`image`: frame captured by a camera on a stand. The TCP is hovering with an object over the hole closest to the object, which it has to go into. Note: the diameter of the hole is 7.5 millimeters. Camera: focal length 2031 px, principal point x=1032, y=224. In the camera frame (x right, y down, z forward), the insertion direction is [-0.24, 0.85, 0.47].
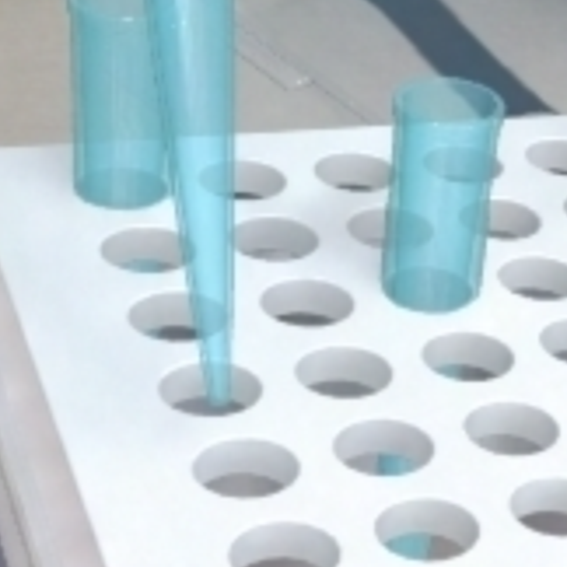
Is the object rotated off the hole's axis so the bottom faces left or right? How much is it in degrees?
Right, 7 deg
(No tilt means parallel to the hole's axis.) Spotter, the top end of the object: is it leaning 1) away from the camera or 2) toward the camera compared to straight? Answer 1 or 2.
1
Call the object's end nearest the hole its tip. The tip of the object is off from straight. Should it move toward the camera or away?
away
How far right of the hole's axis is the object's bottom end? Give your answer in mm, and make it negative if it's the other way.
-2.2
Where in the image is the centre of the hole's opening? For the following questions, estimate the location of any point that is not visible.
x=246, y=465
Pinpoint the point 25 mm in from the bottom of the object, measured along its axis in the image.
x=194, y=72
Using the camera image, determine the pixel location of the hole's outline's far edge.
x=248, y=435
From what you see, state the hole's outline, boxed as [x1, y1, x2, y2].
[193, 435, 298, 496]
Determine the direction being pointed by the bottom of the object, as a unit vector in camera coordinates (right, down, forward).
[-0.05, 0.96, 0.29]
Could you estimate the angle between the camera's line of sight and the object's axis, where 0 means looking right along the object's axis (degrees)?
69 deg
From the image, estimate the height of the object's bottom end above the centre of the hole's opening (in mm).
6.8 mm
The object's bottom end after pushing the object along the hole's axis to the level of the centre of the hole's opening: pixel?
x=214, y=473
